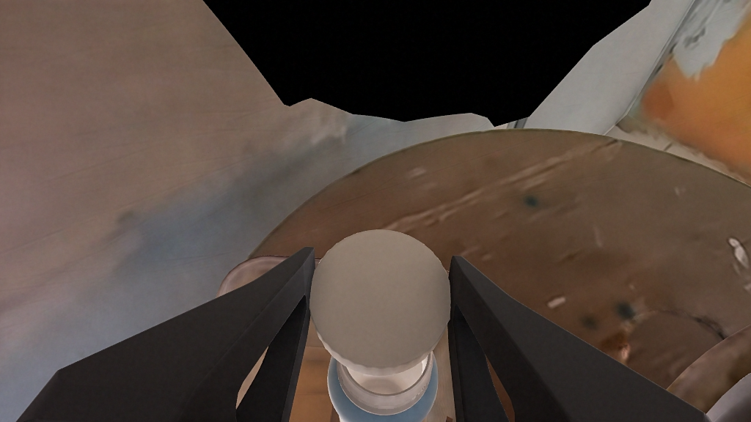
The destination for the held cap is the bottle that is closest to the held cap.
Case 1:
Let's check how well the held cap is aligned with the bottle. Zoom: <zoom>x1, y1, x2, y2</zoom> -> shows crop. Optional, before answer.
<zoom>230, 142, 510, 422</zoom>
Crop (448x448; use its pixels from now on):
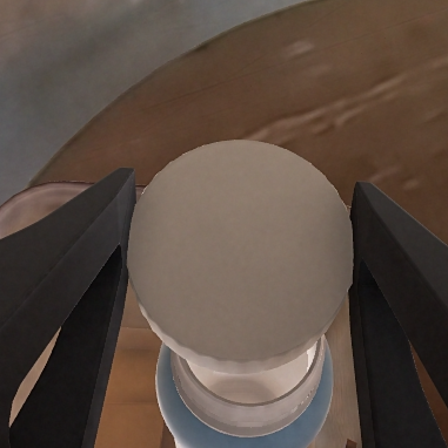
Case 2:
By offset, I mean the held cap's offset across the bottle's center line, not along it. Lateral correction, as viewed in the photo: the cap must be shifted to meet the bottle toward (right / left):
Right
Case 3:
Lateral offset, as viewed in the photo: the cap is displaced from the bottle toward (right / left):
Left
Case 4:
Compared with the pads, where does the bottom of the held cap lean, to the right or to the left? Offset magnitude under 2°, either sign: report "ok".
ok
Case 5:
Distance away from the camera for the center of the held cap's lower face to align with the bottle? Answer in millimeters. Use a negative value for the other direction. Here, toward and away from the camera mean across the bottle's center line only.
-2.1
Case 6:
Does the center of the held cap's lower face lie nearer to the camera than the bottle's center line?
No
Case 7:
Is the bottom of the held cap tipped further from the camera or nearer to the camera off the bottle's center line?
Further
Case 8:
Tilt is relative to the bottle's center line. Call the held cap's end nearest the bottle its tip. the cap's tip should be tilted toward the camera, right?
yes
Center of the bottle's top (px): [249, 330]
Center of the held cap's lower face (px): [239, 263]
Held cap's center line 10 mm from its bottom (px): [240, 247]
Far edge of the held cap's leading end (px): [248, 167]
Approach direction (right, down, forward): [-0.02, 0.57, 0.82]
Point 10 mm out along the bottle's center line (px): [251, 316]
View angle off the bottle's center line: 17°
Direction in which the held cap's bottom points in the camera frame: [-0.01, 0.48, 0.88]
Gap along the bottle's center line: 34.4 mm
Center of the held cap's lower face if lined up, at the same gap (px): [255, 275]
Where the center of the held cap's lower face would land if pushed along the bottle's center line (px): [235, 320]
